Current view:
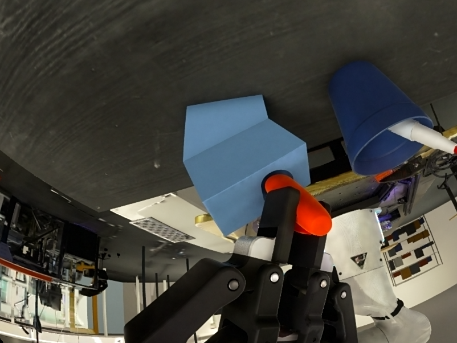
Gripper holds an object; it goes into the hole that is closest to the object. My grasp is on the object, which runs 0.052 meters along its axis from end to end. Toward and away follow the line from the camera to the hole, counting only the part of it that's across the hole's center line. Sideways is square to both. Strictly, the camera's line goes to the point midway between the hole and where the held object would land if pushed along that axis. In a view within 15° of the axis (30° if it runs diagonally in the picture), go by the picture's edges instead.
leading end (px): [280, 187]
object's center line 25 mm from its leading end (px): [297, 204]
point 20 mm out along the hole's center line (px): [295, 202]
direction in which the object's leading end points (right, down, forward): [-0.32, -0.17, 0.93]
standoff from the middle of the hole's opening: 3.9 mm
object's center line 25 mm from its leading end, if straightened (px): [303, 210]
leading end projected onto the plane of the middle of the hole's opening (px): [276, 184]
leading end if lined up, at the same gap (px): [280, 187]
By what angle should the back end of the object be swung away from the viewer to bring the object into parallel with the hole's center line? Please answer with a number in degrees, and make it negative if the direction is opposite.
19
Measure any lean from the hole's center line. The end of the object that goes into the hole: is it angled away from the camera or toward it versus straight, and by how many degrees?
Away from the camera, 19°
